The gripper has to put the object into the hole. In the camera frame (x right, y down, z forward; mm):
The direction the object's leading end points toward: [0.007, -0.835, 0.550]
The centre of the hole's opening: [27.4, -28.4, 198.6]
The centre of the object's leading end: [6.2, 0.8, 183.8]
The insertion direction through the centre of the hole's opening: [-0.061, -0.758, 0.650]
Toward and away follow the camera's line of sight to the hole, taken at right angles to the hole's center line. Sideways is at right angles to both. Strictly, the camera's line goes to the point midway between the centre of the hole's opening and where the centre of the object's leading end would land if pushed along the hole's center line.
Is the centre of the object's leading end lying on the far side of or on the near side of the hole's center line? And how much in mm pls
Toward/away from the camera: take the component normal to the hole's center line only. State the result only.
far side, 3.5 mm
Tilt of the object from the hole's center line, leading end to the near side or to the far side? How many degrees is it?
near side, 6°
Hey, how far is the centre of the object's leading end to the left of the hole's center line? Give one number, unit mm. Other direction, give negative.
24.1
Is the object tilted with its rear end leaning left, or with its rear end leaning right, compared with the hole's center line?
left
